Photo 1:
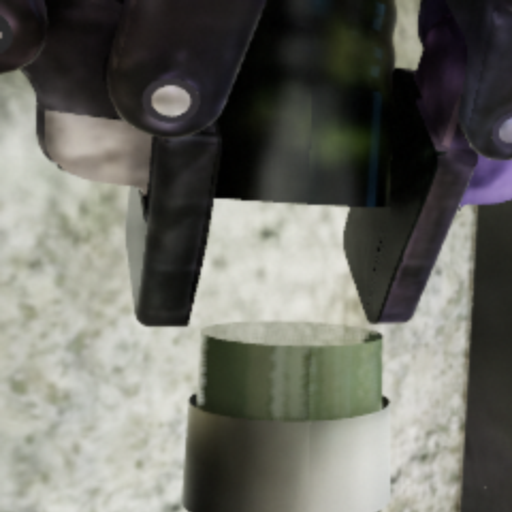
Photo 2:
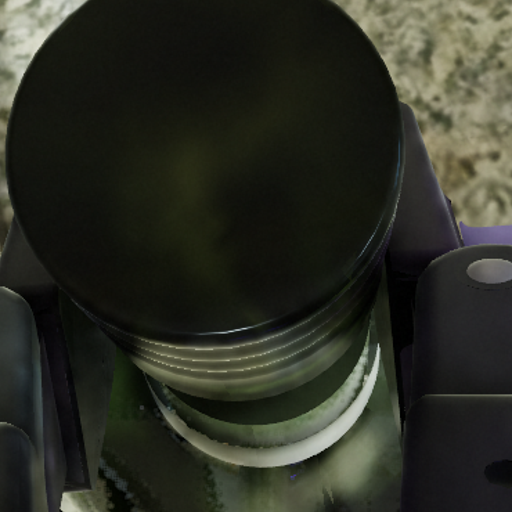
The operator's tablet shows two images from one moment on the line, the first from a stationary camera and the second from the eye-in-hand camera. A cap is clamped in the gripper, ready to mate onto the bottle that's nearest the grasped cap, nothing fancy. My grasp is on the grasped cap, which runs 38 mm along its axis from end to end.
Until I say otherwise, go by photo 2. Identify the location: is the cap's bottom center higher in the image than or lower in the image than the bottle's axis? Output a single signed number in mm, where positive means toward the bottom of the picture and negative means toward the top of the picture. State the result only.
-2
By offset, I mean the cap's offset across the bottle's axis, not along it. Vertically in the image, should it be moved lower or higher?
Lower
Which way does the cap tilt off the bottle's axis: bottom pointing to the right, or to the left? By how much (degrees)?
0.6 deg right
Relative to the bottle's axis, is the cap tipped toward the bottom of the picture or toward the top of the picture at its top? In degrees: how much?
1.3 deg down
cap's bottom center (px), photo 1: (288, 200)
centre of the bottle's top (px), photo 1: (294, 332)
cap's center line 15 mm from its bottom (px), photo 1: (290, 99)
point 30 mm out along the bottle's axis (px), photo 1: (300, 135)
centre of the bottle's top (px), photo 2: (251, 303)
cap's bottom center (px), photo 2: (232, 247)
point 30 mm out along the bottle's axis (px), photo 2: (238, 240)
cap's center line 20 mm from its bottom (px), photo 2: (217, 197)
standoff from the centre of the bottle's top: 20 mm
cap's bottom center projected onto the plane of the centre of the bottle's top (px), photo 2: (241, 289)
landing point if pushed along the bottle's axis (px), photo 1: (284, 330)
